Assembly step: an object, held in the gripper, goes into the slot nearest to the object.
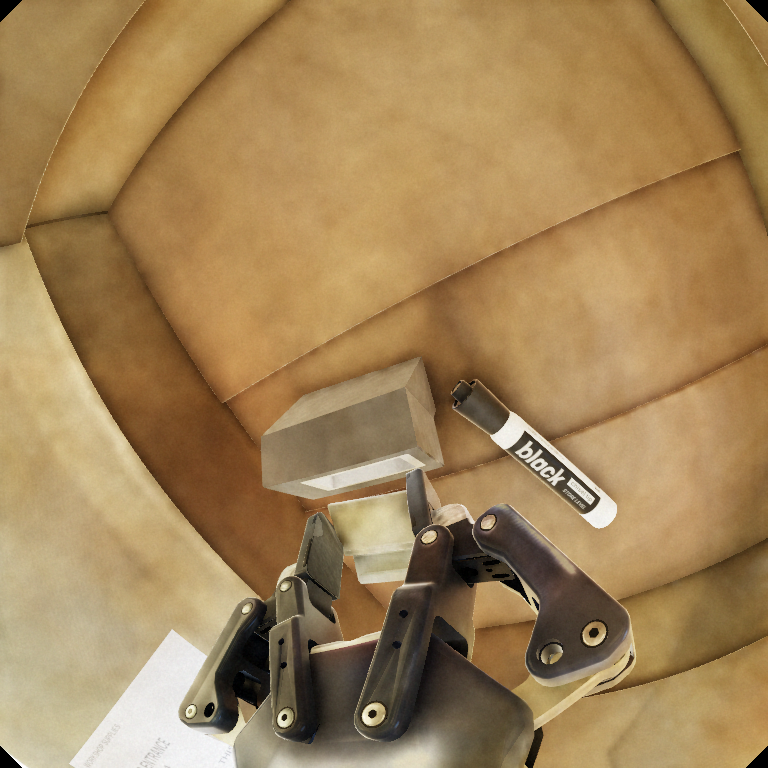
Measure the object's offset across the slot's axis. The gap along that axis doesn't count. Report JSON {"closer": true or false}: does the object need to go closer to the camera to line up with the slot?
{"closer": true}
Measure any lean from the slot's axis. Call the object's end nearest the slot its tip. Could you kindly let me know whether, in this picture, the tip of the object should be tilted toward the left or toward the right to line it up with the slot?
The tip should be tilted toward the right.
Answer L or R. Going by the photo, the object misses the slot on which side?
R
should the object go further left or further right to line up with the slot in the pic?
further left
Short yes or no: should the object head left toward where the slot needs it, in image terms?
Yes
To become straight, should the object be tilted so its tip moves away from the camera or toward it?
It should be tilted so its tip moves away from the camera.
